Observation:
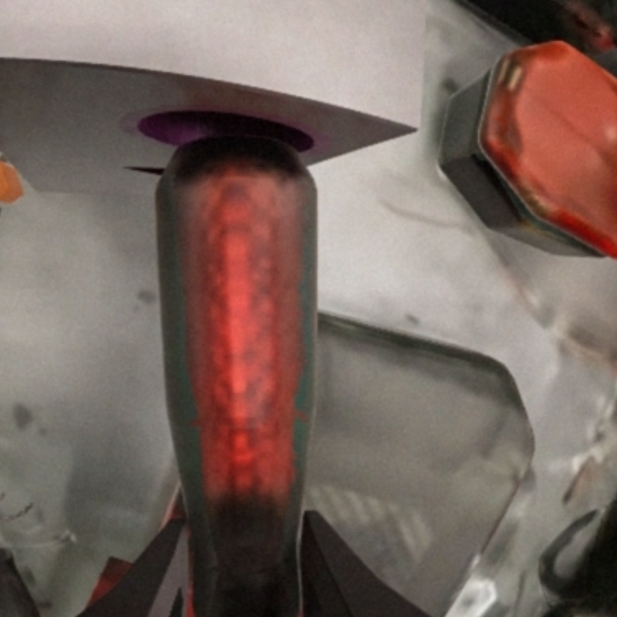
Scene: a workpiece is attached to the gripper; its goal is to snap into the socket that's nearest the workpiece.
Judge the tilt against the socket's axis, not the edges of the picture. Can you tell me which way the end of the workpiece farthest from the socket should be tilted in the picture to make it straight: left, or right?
Left
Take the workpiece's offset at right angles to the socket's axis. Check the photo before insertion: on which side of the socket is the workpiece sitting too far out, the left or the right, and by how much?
The right, 1.6 mm
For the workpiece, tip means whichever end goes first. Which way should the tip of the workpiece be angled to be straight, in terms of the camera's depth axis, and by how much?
Toward the camera, 4°
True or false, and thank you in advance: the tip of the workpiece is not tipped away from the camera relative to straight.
False
